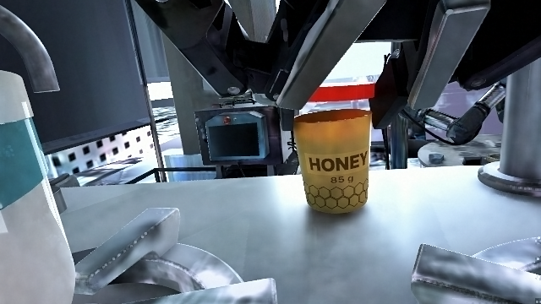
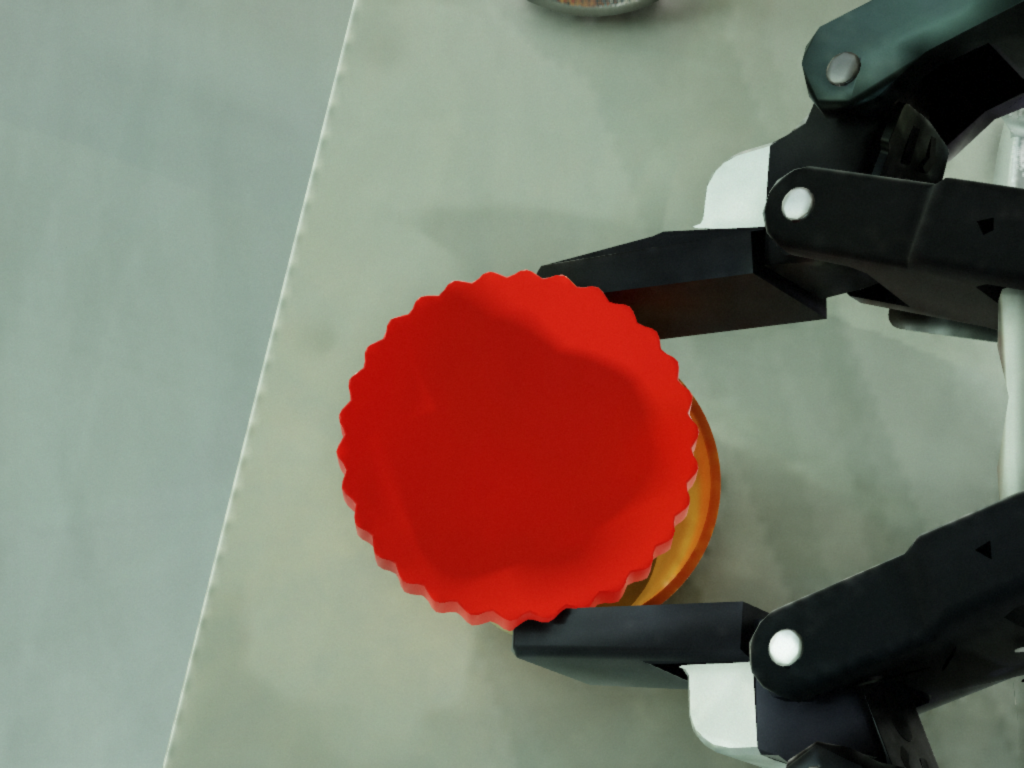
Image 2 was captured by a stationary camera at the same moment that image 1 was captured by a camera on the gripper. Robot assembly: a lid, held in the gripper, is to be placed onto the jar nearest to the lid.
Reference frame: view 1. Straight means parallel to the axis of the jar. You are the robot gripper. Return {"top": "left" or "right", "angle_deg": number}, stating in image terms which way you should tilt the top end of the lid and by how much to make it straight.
{"top": "left", "angle_deg": 3}
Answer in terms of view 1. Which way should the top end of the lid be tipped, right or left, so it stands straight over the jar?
It should be tipped left.
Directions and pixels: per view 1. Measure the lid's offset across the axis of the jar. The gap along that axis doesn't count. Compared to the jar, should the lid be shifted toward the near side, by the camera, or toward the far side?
Toward the near side, 7.1 mm.
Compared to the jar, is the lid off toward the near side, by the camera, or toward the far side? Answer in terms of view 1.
Toward the far side, 7.1 mm.
